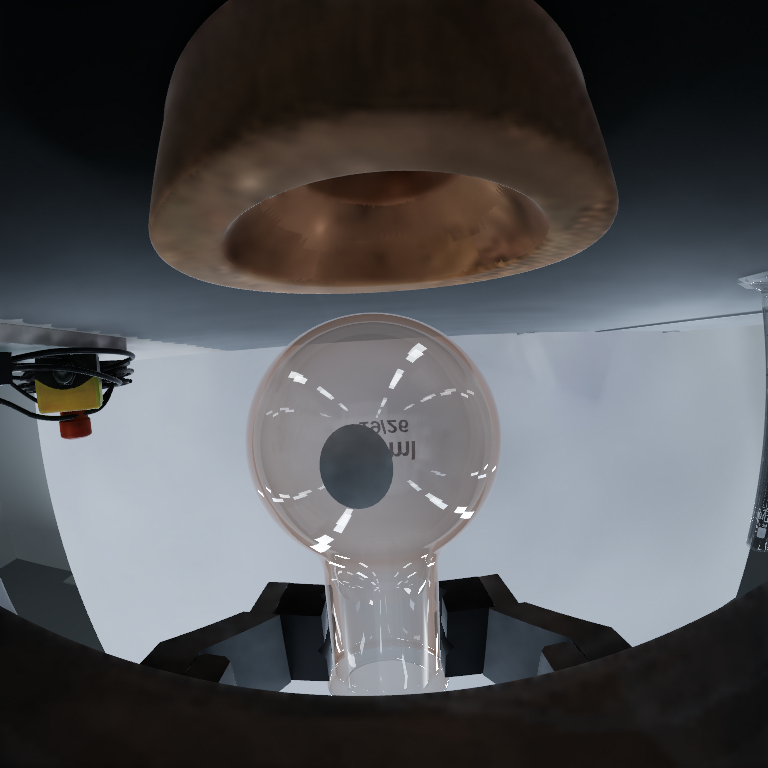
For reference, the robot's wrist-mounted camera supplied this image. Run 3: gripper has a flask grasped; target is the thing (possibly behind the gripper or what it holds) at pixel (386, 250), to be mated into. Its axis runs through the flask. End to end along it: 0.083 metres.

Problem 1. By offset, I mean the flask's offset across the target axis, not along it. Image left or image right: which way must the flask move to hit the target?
Image right
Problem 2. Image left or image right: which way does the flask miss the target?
Image left
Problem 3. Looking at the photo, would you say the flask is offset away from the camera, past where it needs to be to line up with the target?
Yes
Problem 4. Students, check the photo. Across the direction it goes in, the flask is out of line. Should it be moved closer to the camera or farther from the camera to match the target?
Closer
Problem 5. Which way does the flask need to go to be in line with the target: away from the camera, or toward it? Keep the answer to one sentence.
It needs to go toward the camera.
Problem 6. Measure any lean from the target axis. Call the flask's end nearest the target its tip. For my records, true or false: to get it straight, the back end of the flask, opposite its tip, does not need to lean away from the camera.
False
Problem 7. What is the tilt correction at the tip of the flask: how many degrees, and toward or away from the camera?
10° toward the camera
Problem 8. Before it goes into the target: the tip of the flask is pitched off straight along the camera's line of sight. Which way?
Away from the lens
